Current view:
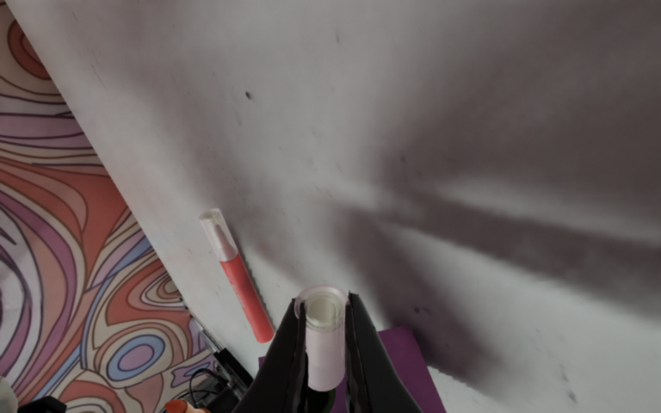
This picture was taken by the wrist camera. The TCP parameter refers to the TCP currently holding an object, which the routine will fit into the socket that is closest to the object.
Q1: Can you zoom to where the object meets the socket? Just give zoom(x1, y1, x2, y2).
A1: zoom(230, 223, 420, 413)
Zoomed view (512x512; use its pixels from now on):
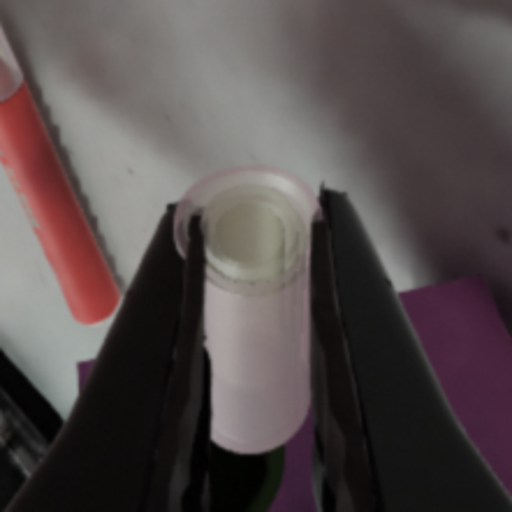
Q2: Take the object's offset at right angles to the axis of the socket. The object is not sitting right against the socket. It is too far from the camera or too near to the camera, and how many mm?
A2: Too far from the camera, by 4.2 mm.
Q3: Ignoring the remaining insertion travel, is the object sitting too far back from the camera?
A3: Yes.
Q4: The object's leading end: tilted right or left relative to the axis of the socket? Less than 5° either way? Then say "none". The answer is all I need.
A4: none
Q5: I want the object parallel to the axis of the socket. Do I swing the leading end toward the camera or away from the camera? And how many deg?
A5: away, 2.7°
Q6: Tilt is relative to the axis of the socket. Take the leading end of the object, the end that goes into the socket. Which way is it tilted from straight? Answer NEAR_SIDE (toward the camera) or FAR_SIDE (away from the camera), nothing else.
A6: NEAR_SIDE
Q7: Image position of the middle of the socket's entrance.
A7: (205, 454)
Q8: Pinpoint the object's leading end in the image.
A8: (250, 389)
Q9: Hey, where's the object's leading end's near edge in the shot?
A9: (256, 454)
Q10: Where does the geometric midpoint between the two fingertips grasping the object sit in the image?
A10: (254, 232)
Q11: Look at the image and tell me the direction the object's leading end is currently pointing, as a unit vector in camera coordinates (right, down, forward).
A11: [-0.01, 0.77, 0.64]
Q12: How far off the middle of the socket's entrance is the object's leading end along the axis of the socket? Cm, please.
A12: 0.82 cm
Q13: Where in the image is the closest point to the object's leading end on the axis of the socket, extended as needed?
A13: (202, 430)
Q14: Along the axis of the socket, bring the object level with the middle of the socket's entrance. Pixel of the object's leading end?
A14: (251, 415)
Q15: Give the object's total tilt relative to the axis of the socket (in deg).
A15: 2.7°
